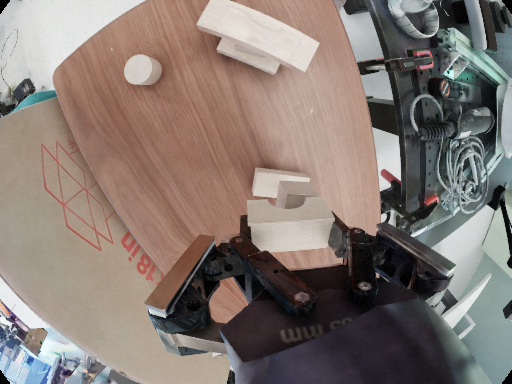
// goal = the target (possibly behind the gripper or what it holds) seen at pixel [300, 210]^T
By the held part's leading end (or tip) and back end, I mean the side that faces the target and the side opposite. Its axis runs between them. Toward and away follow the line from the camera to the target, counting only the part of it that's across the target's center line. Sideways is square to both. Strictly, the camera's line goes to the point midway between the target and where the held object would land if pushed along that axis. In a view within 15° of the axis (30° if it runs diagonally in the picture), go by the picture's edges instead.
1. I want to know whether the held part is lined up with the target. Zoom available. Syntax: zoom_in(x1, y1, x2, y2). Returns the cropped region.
zoom_in(210, 160, 340, 290)
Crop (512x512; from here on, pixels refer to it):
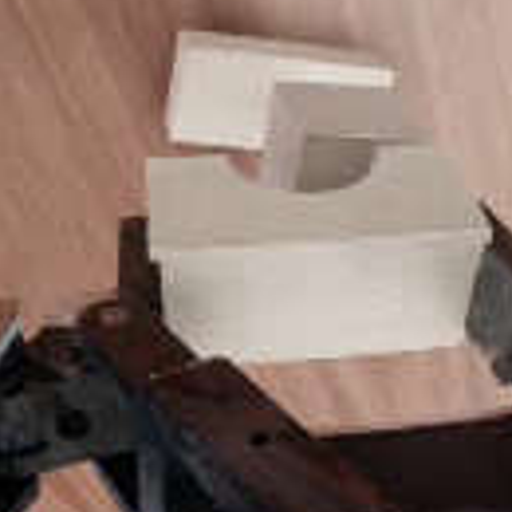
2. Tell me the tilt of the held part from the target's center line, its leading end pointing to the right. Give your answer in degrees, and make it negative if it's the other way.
5
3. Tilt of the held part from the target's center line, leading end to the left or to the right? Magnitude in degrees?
Right, 5 degrees
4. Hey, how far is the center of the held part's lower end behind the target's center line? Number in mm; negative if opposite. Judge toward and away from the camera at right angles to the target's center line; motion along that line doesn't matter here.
-7.3
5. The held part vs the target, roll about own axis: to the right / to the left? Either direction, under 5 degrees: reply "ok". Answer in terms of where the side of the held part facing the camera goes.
Left
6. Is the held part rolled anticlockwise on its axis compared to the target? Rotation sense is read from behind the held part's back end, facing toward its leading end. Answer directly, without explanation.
Yes
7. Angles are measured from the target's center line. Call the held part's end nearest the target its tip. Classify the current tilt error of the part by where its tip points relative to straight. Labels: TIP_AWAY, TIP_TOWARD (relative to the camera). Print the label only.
TIP_TOWARD
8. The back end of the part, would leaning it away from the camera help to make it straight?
No
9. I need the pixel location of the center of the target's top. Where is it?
(356,199)
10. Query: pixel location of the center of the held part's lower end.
(295,209)
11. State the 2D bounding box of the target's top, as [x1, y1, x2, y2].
[280, 133, 433, 258]
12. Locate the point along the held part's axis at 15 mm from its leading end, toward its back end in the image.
(308,255)
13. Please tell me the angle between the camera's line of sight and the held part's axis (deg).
38 degrees
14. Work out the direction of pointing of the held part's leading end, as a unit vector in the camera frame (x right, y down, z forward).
[-0.06, -0.51, 0.86]
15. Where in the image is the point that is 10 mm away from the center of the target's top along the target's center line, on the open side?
(370,224)
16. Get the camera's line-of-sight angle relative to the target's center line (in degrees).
36 degrees
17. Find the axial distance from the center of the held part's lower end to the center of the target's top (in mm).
3.5 mm
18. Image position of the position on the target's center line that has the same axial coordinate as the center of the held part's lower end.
(361,207)
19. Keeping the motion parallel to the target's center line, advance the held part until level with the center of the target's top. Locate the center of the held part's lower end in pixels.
(291,201)
